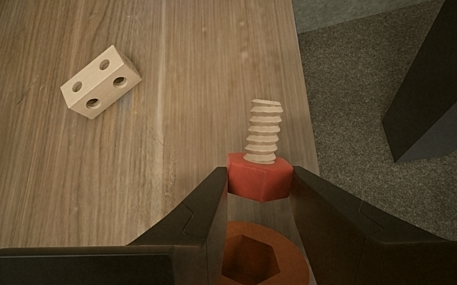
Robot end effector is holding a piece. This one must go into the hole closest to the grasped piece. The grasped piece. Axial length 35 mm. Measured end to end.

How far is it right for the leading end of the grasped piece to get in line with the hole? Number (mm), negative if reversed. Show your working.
Leading end at (254,189), hole at (244,257)
Gap along the axis ≈ 34.5 mm
Pushed straight in, it lands at (244,259)
Its miss has a component of 0.0 px left
Scale that way ≈ 2.3 px/mm
Offset = 0.0 / 2.3 = 0.0 mm
Answer: 0.0
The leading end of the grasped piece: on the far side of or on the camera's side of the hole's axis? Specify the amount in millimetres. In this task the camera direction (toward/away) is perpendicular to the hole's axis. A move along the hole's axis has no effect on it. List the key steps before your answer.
Leading end at (254,189), hole at (244,257)
Gap along the axis ≈ 34.5 mm
Pushed straight in, it lands at (244,259)
Its miss has a component of 2.5 px towards the camera
Scale that way ≈ 1.56 px/mm
Offset = 2.5 / 1.56 = 1.6 mm
Answer: Camera's side, 1.6 mm
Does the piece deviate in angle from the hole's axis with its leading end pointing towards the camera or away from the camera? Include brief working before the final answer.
If it were straight, the piece would be seen about 64° from end-on
It's seen about 70° from end-on
Its tail end leans 70 - 64 = 6° away from the camera, so its leading end points towards the camera
Answer: Towards
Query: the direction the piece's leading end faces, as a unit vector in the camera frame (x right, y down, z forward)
[-0.12, 0.97, 0.19]
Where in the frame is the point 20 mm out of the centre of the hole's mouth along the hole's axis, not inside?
(250,218)
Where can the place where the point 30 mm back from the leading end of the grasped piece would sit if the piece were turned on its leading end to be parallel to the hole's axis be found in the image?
(265,115)
